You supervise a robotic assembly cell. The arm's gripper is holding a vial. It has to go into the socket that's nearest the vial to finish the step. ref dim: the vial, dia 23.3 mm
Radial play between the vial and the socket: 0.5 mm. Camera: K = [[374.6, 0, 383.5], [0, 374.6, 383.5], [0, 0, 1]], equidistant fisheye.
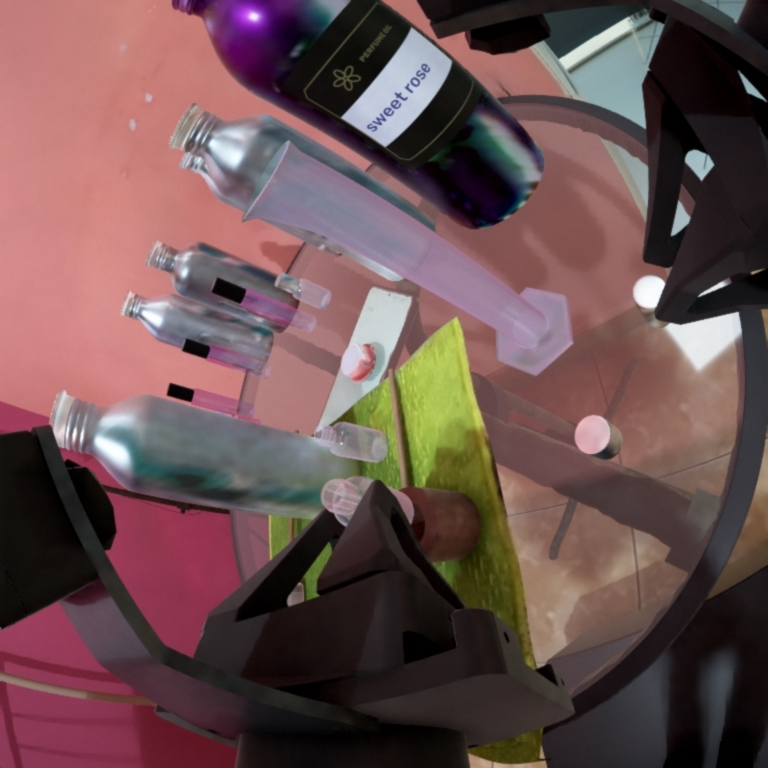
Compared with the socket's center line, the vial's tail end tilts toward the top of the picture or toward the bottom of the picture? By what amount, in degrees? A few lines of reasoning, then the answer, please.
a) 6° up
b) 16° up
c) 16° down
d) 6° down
Leading end at (394, 514)
50 mm back along its center line: (335, 495)
If it were straight, that would be at (306, 507)
The difference has a component of 13.7 px toward the top of the picture
At about 2.43 px/mm, that's 13.7 / 2.43 = 5.6 mm
Its tail end leans asin(5.6 / 50) = 6° that way, so its leading end points toward the bottom of the picture
Answer: a
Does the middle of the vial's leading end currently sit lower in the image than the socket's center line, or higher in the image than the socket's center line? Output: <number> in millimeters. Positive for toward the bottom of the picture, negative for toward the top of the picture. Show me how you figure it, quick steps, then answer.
Leading end at (394, 514), socket at (407, 525)
Gap along the axis ≈ 6.7 mm
Pushed straight in, it lands at (403, 514)
Its miss has a component of 10.6 px toward the top of the picture
Scale that way ≈ 1.93 px/mm
Offset = 10.6 / 1.93 = 5.5 mm
Answer: -5.5
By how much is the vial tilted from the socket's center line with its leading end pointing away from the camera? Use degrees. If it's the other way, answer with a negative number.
+20
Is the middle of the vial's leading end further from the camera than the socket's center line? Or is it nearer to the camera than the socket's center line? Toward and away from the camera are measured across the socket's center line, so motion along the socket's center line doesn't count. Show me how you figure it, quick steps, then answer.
Leading end at (394, 514), socket at (407, 525)
Gap along the axis ≈ 6.7 mm
Pushed straight in, it lands at (403, 514)
Its miss has a component of 3.7 px further from the camera
Scale that way ≈ 1.37 px/mm
Offset = 3.7 / 1.37 = 2.7 mm
Answer: further
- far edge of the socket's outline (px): (390, 524)
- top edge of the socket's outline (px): (408, 501)
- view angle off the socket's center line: 46°
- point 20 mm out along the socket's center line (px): (376, 524)
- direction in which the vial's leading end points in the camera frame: [0.48, 0.43, 0.76]
